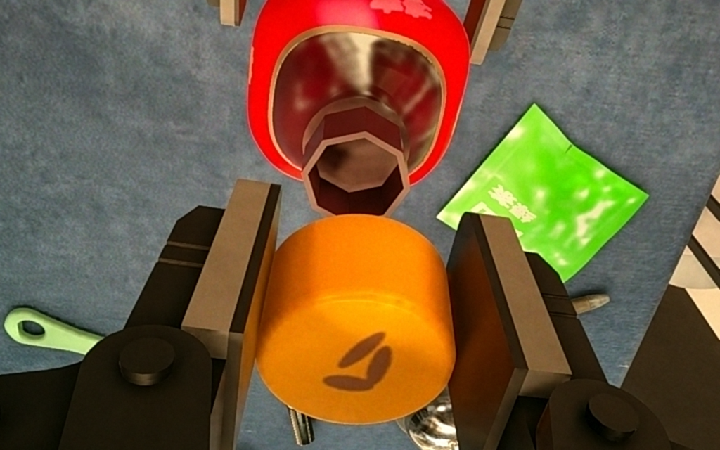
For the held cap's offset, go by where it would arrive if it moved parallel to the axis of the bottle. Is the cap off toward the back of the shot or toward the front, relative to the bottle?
Toward the front
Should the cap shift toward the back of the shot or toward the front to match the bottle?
Toward the back
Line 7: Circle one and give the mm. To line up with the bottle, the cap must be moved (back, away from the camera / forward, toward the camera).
Back, away from the camera, 4 mm
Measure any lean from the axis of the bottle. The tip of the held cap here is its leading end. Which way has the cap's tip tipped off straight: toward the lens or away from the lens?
Toward the lens, by 5°.
